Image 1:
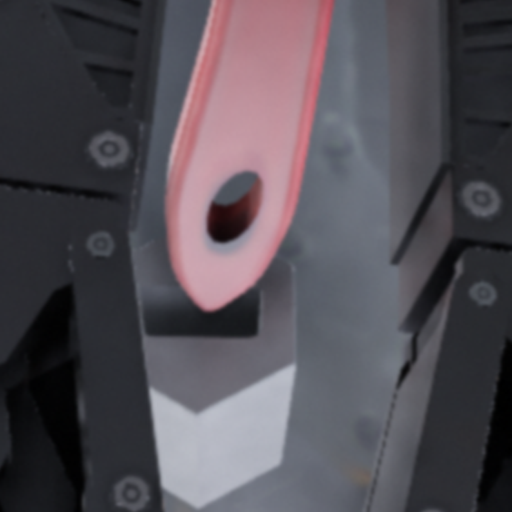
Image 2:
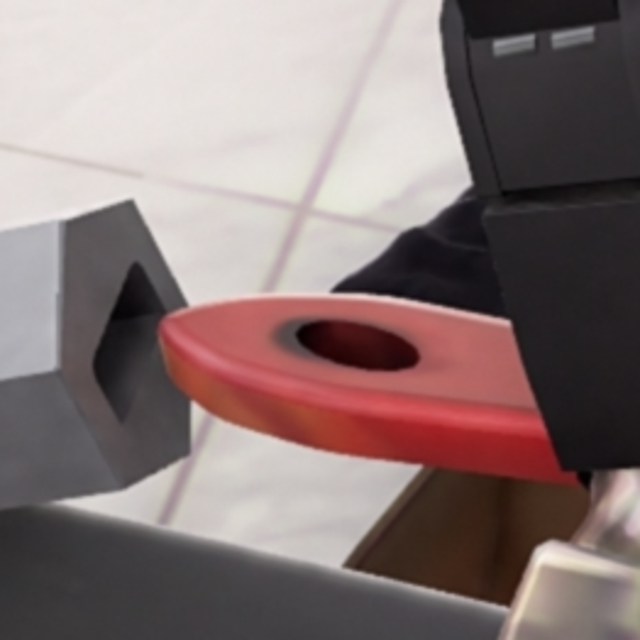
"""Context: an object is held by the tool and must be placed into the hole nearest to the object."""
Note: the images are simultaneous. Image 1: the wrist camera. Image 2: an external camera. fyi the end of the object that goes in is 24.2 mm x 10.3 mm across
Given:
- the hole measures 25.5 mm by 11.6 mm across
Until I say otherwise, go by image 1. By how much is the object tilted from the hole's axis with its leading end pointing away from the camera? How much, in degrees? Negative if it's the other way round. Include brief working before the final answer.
If it were straight, the object would be seen about 27° from end-on
It's seen about 43° from end-on
Its tail end leans 43 - 27 = 16° away from the camera, so its leading end points toward the camera
=> -16
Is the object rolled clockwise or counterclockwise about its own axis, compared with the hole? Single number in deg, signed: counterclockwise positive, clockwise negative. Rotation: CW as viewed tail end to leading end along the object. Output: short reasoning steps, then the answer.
Across its leading end, its midline runs from x=195, y=295 to x=220, y=299
Matched to the hole, that would run from x=195, y=296 to x=220, y=298
So it's rolled about 2° clockwise
=> -2
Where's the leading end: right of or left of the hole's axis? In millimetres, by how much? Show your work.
Leading end at x=208, y=297, hole at x=200, y=311
Gap along the axis ≈ 5.8 mm
Pushed straight in, it lands at x=208, y=310
Its miss has a component of 8.0 px right
Scale that way ≈ 4.86 px/mm
Offset = 8.0 / 4.86 = 1.6 mm
=> Right, 1.6 mm
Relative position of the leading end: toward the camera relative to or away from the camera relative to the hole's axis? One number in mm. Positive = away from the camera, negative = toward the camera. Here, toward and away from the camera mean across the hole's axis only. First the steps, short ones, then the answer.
Image 1: leading end at x=208, y=297, hole at x=200, y=311
Image 2: leading end at x=162, y=342, hole at x=129, y=339
Let g be the gap along the axis, d the offset away from image 1's camera, and s the offset to the right in image 1
s ≈ 1.6 mm
In image 1 it looks 2.8 mm out along the axis: 0.44 g + 0.9 d - 0.01 s = 2.8
In image 2 it looks 4.6 mm out along the axis: 0.89 g + 0.28 d - 0.36 s = 4.6
Solving: g = 5.7 mm, d = 0.3 mm
=> 0.3
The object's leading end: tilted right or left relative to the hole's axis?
Left
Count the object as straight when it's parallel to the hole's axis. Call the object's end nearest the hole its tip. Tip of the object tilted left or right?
Left
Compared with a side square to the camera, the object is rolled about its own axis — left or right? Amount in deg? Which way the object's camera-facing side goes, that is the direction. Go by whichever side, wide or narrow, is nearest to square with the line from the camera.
Right, 6°
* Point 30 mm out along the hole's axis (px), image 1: x=199, y=238
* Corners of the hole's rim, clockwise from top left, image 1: x=139, y=285, x=261, y=287, x=261, y=338, x=136, y=336
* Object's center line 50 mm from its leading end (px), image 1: x=249, y=105
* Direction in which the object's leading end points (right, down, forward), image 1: [-0.17, 0.75, 0.64]
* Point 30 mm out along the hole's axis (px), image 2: x=318, y=305
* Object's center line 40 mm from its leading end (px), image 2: x=430, y=383
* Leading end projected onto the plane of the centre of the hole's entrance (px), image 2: x=127, y=348
